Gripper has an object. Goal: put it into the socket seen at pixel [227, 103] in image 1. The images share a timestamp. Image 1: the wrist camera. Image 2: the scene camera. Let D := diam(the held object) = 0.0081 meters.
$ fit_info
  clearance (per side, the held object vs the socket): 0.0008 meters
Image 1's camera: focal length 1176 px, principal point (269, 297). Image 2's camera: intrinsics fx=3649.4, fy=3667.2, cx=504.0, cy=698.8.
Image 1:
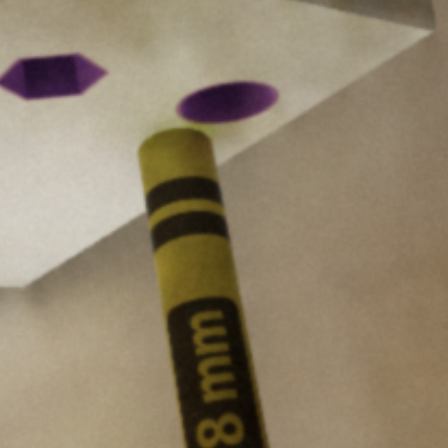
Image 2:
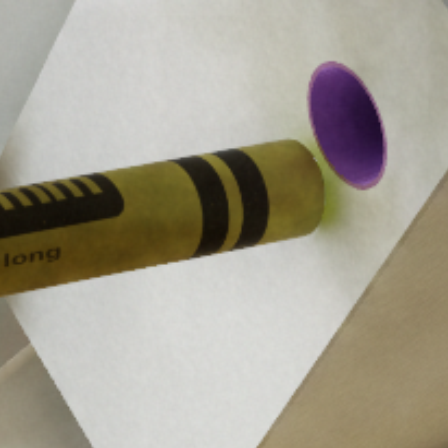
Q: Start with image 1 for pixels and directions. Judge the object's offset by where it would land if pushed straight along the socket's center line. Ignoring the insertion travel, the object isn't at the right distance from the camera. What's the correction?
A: Bring it closer to the camera.
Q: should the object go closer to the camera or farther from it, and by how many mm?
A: closer to the camera, 7.4 mm
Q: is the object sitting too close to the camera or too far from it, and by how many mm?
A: too far from the camera, 7.4 mm
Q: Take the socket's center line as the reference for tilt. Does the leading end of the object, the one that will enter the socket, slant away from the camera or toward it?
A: away
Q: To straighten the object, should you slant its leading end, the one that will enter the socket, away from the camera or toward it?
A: toward
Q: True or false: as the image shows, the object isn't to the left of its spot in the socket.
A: False
